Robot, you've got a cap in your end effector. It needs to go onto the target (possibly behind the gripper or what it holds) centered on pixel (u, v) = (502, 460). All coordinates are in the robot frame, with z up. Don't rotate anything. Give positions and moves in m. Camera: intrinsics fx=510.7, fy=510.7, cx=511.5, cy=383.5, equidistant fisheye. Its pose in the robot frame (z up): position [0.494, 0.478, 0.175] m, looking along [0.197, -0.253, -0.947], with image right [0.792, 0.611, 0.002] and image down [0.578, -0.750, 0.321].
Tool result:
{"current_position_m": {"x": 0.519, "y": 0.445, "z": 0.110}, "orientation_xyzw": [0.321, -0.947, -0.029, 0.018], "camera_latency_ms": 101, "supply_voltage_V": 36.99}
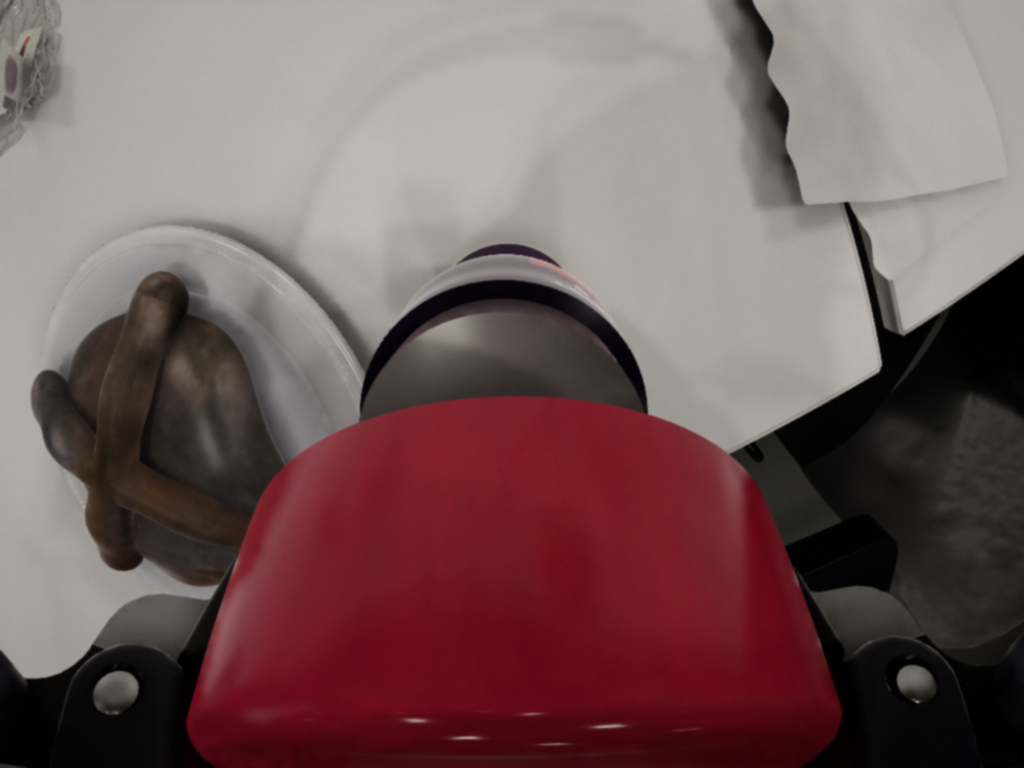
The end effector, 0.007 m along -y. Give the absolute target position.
{"x": 0.519, "y": 0.438, "z": 0.110}
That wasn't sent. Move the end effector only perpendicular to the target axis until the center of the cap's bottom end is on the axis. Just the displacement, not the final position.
{"x": -0.002, "y": 0.001, "z": 0.000}
